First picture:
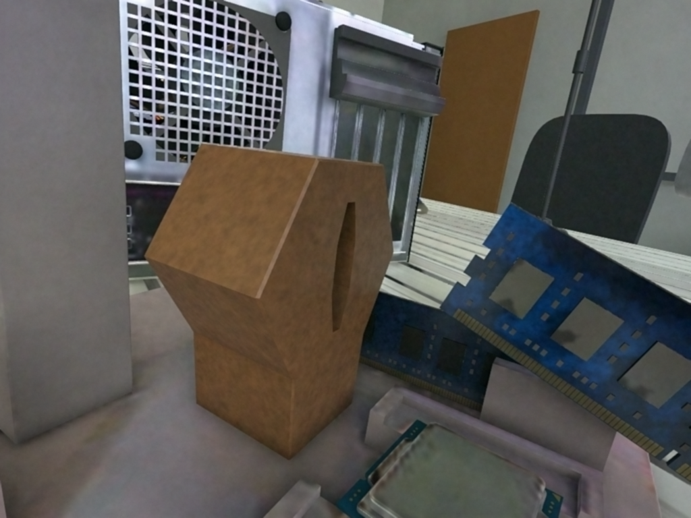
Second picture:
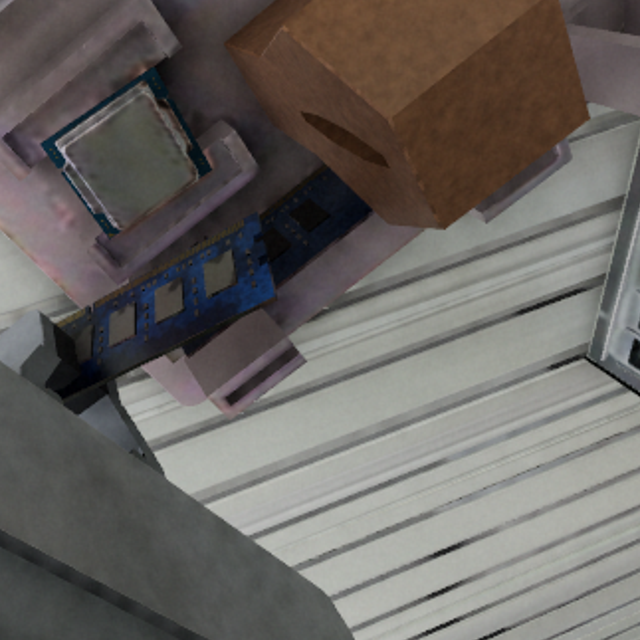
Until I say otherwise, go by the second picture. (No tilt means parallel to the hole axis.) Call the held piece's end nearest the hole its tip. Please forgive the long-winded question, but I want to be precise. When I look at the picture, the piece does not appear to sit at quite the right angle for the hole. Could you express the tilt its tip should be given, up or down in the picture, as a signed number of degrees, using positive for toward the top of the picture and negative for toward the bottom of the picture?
+10°
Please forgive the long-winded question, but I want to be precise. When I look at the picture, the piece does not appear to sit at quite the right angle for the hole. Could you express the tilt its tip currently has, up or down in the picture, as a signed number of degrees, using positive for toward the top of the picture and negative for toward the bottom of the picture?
-10°
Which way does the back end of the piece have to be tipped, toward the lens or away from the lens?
Toward the lens
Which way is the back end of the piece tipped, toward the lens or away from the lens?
Away from the lens
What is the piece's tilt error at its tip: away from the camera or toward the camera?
The tip is off by 20° toward the camera.
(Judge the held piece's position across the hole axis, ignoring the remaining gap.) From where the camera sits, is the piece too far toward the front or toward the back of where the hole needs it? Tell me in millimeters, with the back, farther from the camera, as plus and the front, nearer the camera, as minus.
-3.9 mm
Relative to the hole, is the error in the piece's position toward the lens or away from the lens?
Toward the lens
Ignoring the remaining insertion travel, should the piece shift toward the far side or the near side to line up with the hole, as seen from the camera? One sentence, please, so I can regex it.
It should shift toward the far side.
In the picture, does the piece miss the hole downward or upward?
It misses downward in the picture.
